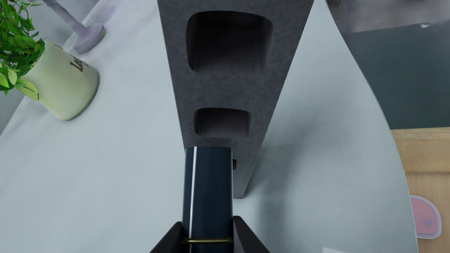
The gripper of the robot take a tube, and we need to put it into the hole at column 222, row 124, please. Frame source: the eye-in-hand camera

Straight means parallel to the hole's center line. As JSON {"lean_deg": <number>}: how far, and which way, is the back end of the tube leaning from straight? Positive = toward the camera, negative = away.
{"lean_deg": -14.4}
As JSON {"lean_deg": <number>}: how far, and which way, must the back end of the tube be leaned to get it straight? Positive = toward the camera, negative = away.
{"lean_deg": 14.4}
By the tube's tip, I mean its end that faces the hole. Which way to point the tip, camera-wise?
Away from the camera.
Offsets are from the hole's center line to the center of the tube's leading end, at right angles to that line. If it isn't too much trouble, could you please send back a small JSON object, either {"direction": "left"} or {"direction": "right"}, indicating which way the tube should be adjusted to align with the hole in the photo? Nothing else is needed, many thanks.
{"direction": "right"}
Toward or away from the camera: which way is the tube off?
Away from the camera
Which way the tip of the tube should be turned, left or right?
It should be turned to the right.
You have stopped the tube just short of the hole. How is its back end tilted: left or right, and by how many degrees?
Right, 3.5°
